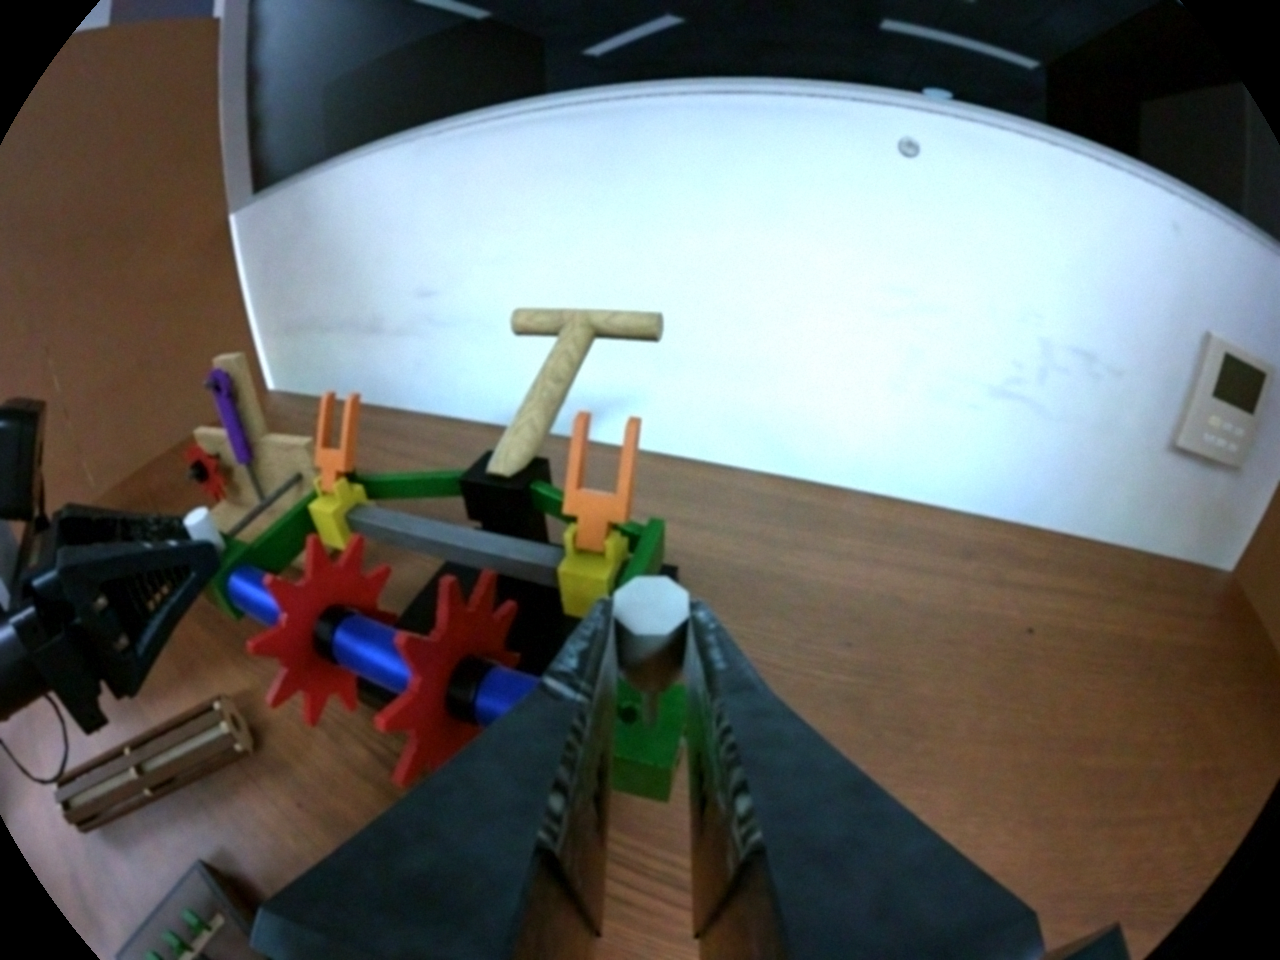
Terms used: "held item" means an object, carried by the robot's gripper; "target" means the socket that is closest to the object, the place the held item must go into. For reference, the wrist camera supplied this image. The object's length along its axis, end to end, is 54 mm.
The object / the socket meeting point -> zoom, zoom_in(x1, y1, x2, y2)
zoom_in(570, 630, 740, 800)
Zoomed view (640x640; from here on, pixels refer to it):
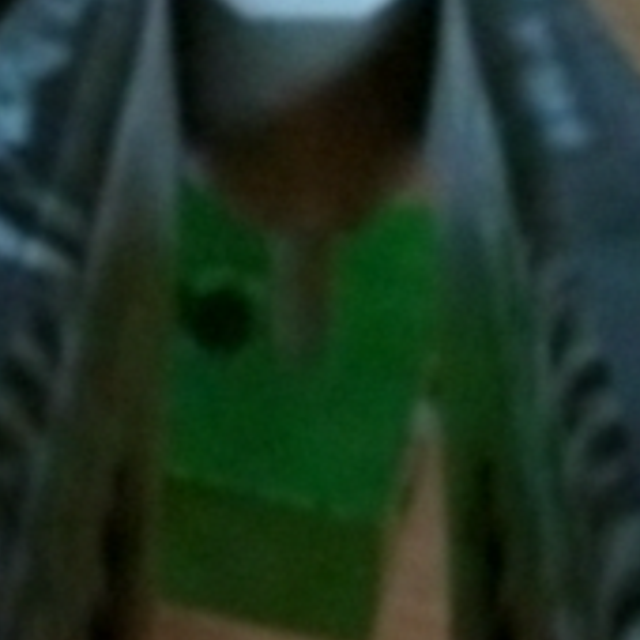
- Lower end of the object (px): [303, 360]
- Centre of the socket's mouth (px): [220, 313]
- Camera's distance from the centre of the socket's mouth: 14.6 cm
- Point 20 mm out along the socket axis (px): [211, 164]
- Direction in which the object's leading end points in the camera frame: [0.01, 0.80, 0.60]
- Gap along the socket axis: 0.0035 m
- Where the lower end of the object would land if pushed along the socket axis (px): [302, 382]

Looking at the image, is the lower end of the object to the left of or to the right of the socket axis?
Right

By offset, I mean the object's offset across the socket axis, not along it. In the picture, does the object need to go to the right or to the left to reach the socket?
It needs to go to the left.

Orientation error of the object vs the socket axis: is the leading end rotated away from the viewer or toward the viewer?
Away

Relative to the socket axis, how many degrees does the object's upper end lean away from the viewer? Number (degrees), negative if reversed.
-5

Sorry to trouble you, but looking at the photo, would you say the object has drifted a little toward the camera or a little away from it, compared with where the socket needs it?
toward

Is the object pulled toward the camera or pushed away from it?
pulled
